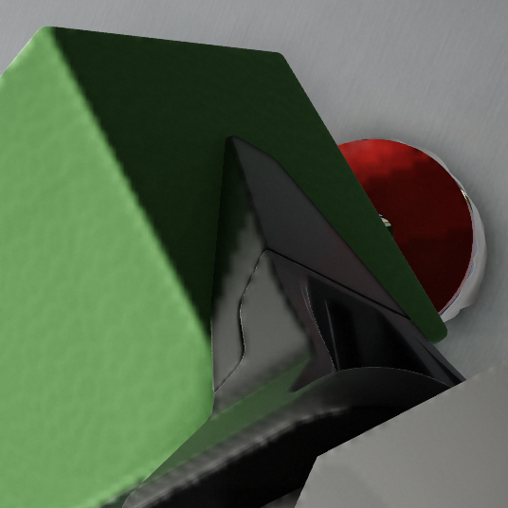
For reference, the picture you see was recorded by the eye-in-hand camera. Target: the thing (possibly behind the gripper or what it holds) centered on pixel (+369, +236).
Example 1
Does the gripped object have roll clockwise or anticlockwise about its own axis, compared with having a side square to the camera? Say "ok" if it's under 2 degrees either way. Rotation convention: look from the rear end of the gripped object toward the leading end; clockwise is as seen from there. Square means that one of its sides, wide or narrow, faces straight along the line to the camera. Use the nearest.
Anticlockwise
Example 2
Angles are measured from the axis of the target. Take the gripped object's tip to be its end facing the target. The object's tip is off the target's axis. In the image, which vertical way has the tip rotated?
Up
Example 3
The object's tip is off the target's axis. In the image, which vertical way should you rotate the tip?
Down
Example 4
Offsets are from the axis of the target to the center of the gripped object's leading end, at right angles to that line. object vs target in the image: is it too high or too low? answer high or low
low
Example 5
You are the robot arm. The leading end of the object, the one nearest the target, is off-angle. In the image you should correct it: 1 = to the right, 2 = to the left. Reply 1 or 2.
2
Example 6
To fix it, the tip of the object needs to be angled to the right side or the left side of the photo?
It needs to be angled to the left side.
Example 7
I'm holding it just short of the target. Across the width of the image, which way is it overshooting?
To the left.
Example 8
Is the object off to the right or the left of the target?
It's off to the left.
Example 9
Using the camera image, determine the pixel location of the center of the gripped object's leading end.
(248,270)
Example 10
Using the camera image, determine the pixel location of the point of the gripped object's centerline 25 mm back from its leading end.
(166,286)
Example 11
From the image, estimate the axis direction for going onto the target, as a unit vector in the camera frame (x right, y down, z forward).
[0.40, 0.05, 0.91]
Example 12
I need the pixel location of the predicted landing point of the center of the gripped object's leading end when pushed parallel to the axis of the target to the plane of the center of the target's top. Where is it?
(276,273)
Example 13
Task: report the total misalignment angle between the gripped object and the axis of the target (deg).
20
